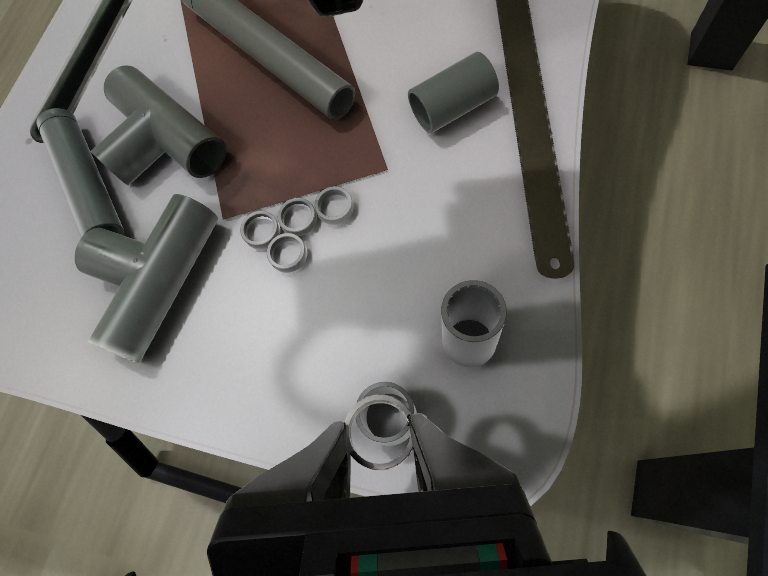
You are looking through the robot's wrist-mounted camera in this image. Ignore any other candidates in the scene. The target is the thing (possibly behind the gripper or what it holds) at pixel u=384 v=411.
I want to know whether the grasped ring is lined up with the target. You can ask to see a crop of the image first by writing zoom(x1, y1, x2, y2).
zoom(250, 320, 470, 540)
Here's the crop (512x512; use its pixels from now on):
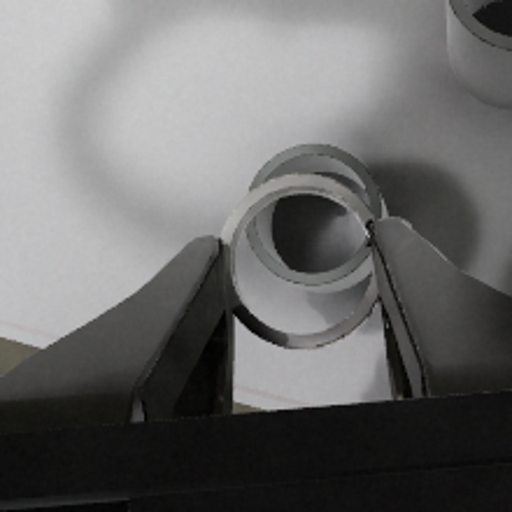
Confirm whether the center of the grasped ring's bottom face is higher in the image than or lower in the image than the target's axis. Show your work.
Lower end at [304, 263], target at [312, 212]
Gap along the axis ≈ 32.0 mm
Pushed straight on, it lands at [324, 278]
Its miss has a component of 65.7 px down in the image
Scale that way ≈ 5.57 px/mm
Offset = 65.7 / 5.57 = 11.8 mm
So: Lower
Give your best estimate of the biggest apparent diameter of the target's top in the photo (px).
143
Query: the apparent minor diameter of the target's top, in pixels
137
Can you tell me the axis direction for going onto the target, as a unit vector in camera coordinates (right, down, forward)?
[0.11, 0.34, 0.94]
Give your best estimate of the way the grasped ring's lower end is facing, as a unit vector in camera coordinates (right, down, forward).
[0.04, 0.34, 0.94]
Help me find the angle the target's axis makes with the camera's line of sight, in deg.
9
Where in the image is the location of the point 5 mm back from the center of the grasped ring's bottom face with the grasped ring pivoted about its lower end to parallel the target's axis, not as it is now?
[300, 260]
